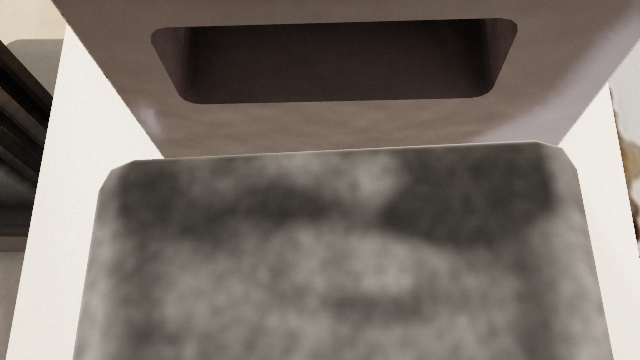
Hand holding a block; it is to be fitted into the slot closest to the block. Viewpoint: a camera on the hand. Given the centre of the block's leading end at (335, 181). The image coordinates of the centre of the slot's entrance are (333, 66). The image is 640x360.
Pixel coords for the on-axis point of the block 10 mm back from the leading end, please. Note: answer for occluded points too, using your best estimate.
(337, 269)
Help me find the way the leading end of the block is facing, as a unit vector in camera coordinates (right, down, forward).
[0.00, -0.91, 0.41]
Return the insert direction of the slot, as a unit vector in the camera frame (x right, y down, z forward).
[0.00, -0.93, 0.36]
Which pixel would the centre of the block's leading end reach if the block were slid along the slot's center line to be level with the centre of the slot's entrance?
(333, 17)
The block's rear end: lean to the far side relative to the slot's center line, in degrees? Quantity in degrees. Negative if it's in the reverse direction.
-3
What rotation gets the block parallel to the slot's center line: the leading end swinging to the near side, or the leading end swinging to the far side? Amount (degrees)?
Near side, 3°
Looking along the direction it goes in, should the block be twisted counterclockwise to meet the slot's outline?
No.
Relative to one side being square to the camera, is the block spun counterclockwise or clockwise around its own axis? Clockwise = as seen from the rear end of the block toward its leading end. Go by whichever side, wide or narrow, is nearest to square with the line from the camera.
Counterclockwise
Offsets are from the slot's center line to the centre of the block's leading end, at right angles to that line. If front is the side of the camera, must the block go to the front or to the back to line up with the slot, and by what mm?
To the back, 11 mm.
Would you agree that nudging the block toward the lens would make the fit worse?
Yes
